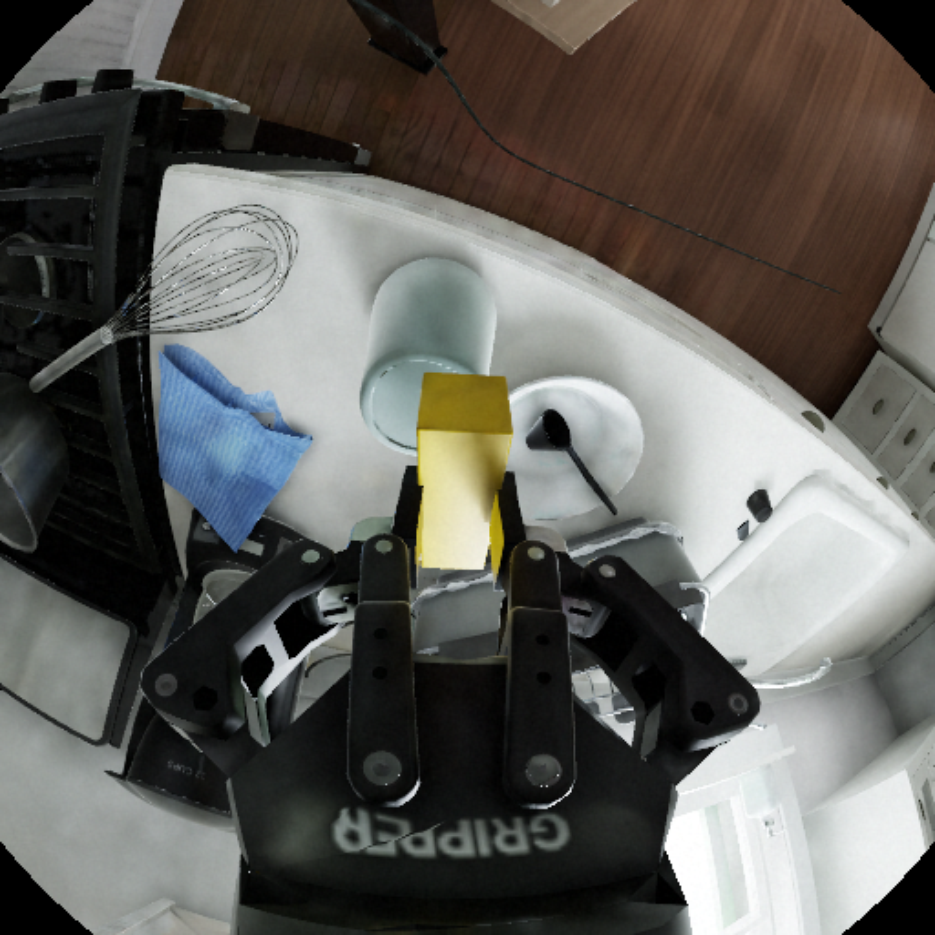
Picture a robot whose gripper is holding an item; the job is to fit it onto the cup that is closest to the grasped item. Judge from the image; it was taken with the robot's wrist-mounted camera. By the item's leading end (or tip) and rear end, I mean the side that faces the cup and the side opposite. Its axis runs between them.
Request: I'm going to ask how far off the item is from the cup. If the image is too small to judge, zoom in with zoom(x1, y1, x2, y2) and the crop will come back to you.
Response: zoom(290, 310, 670, 690)
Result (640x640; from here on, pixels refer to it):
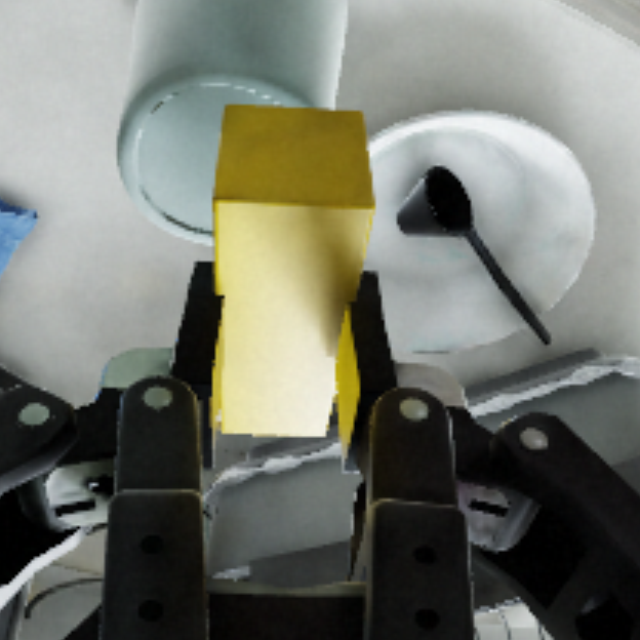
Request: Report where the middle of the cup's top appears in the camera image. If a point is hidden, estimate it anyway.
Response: (221, 163)
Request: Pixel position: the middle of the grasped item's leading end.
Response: (282, 249)
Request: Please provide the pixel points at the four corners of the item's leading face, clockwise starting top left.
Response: (223, 101), (364, 108), (322, 351), (225, 347)
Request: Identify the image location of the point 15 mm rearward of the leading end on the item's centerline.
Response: (281, 300)
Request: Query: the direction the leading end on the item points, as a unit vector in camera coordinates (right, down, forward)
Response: [-0.01, -0.75, 0.66]
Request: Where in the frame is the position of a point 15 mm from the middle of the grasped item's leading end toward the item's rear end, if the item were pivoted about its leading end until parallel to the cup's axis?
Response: (282, 292)
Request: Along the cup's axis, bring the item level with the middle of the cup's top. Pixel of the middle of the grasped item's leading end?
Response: (282, 175)
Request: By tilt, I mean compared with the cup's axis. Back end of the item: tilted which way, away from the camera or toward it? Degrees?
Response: Away from the camera, 9.8°
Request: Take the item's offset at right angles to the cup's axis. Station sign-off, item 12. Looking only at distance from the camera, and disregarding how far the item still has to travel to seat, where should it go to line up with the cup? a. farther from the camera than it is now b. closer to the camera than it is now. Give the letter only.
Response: b
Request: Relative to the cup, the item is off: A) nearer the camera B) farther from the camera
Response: B
